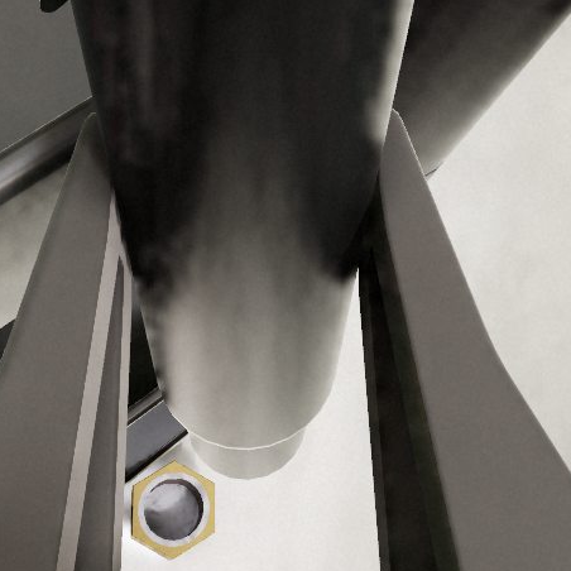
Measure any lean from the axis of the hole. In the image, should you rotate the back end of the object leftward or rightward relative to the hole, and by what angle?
Rightward, 7°
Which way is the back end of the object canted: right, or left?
It's canted left.
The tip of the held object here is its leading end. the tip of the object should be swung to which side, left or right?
left
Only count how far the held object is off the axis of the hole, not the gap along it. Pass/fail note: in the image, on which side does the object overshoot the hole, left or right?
Left
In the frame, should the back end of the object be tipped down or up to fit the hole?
down
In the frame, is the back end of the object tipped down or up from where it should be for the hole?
up
